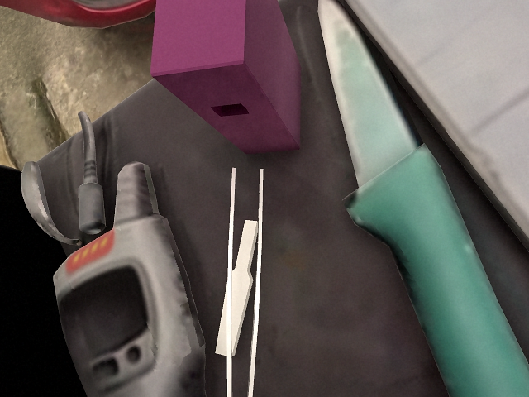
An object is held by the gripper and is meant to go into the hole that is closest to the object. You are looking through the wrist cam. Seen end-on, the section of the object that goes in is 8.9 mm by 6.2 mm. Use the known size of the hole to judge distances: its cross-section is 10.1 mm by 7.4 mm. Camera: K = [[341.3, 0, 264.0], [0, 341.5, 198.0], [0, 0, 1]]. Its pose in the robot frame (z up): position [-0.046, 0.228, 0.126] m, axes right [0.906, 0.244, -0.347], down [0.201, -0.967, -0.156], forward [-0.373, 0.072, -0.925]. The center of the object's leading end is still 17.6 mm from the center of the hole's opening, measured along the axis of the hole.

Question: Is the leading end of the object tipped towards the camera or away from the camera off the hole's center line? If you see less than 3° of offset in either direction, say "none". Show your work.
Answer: If it were straight, the object would be seen about 76° from end-on
It's seen about 63° from end-on
Its tail end leans 76 - 63 = 13° towards the camera, so its leading end points away from the camera
Answer: away
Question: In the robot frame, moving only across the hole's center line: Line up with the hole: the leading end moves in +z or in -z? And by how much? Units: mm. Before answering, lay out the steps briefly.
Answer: Move right ≈ -5.8 mm, along [0.88, 0.21, -0.43]
Move away from the camera ≈ -0.2 mm, along [-0.42, -0.10, -0.90]
z: -5.8 × -0.43 + -0.2 × -0.9 = 2.7 mm
Answer: 2.7 mm +z
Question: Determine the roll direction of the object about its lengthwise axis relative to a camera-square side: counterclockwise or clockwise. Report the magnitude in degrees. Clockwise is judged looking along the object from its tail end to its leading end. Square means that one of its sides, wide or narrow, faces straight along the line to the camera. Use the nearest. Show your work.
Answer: Across its leading end, its midline runs from (232, 168) to (263, 169)
Square to the camera, that would run from (232, 168) to (263, 169)
So it's rolled about 0°
Answer: 0°
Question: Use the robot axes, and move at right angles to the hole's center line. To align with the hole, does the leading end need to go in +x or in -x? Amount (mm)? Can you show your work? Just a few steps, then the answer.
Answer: Move right ≈ -5.8 mm, along [0.88, 0.21, -0.43]
Move away from the camera ≈ -0.2 mm, along [-0.42, -0.10, -0.90]
x: -5.8 × 0.88 + -0.2 × -0.42 = -5.0 mm
Answer: 5.0 mm -x
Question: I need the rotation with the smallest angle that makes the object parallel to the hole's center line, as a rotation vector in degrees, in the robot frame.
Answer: [12, 3, -6]
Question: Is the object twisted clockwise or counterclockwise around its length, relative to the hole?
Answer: clockwise
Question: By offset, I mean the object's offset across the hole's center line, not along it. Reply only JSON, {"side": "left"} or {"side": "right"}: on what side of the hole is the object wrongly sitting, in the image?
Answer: {"side": "right"}
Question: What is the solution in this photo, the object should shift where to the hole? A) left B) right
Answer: A
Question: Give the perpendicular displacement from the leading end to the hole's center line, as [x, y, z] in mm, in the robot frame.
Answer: [-5.0, -1.2, 2.7]
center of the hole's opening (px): (230, 110)
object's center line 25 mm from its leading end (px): (245, 253)
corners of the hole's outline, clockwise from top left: (209, 106), (241, 103), (250, 113), (219, 116)
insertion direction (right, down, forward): [0.03, -0.99, 0.16]
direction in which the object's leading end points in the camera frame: [0.01, -0.92, 0.38]
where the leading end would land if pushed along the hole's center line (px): (249, 111)
